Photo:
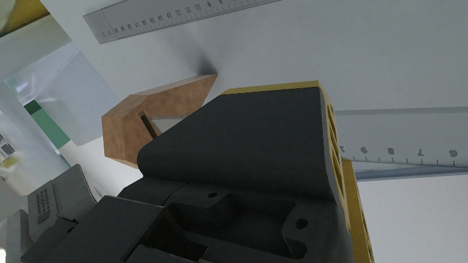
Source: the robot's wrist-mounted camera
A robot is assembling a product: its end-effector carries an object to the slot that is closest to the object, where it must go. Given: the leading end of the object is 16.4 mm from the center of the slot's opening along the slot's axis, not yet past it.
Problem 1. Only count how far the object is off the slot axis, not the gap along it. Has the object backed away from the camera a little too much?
No
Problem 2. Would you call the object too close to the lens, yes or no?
Yes
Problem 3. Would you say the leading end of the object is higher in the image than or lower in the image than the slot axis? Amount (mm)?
0.7 mm higher
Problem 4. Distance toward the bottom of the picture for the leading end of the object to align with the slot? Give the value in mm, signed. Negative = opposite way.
0.7
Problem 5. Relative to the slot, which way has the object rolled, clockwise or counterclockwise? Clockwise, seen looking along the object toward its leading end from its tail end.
counterclockwise
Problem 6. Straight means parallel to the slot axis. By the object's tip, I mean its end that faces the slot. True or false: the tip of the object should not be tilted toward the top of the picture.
False
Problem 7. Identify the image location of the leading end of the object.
(162, 134)
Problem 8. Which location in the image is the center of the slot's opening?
(153, 134)
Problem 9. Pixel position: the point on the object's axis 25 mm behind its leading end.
(193, 134)
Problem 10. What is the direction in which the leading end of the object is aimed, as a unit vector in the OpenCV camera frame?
[-0.79, -0.01, 0.61]
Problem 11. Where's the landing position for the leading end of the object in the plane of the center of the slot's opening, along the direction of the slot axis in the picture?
(145, 132)
